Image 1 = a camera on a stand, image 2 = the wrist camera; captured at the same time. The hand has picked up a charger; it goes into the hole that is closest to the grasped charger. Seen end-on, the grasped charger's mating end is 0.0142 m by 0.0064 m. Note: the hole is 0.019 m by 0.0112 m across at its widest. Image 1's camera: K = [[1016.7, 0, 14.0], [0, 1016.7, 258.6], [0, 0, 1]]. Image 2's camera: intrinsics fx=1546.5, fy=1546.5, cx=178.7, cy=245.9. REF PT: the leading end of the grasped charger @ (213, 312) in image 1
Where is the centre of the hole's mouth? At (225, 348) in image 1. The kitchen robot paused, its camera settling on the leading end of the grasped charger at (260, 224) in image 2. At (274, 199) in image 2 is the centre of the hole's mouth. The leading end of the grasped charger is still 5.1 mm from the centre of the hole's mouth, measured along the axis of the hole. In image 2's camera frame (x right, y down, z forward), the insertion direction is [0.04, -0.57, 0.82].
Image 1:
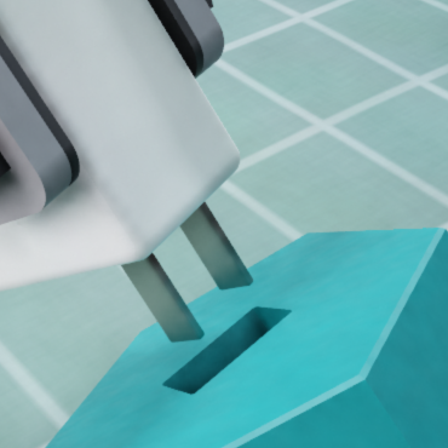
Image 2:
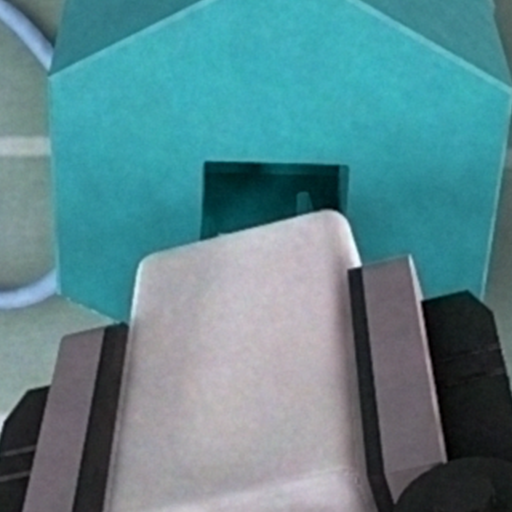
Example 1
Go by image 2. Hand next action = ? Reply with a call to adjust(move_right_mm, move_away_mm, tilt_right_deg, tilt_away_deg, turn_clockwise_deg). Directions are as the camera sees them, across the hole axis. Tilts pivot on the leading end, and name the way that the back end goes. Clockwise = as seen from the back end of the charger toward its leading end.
adjust(1.8, -0.4, 1, 3, 19)
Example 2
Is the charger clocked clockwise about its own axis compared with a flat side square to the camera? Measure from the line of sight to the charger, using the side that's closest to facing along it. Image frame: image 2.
No
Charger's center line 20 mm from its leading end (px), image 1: (140, 197)
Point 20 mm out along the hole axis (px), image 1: (147, 236)
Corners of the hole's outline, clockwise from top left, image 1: (160, 385), (255, 306), (293, 310), (192, 395)
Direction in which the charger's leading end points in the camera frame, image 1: [0.55, 0.81, 0.21]
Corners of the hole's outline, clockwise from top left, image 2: (202, 160), (350, 164), (344, 236), (200, 232)
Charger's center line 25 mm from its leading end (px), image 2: (258, 334)
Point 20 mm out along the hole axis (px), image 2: (276, 289)
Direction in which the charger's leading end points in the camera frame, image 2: [0.05, -0.52, 0.86]
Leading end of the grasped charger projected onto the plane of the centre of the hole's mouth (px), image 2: (260, 202)
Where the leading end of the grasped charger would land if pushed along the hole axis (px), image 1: (233, 340)
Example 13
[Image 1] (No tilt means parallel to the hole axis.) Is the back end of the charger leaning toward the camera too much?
Yes
